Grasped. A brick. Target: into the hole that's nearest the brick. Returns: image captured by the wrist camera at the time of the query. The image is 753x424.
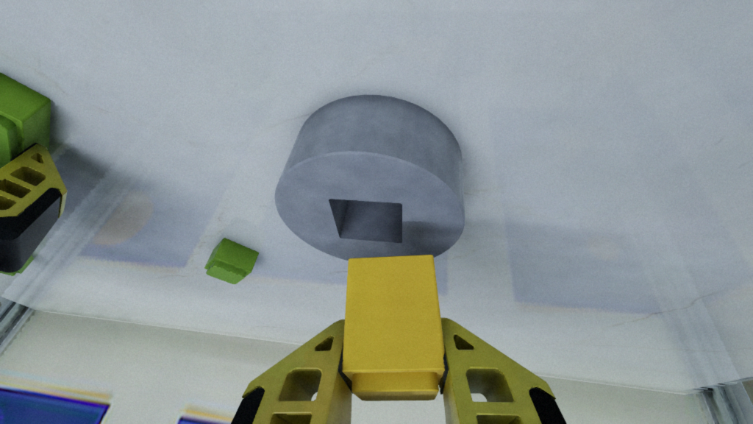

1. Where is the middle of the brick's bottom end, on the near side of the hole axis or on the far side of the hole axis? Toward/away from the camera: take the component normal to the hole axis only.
Near side
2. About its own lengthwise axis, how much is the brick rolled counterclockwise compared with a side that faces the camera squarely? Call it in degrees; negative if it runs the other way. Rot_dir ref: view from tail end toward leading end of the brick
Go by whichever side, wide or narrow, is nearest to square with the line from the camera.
2.3
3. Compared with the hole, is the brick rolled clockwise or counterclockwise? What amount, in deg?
1.7° counterclockwise
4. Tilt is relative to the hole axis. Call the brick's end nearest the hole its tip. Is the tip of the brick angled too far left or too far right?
Too far left
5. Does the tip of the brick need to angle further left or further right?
Further right
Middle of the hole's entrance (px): (367, 222)
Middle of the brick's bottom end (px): (392, 274)
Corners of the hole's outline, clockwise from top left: (328, 198), (402, 203), (402, 243), (339, 238)
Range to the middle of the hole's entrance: 15.5 cm
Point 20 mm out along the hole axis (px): (361, 259)
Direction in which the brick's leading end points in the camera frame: [0.00, -0.81, 0.59]
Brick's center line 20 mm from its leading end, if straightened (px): (387, 323)
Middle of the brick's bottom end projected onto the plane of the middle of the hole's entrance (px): (398, 217)
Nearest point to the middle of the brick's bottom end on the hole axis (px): (358, 277)
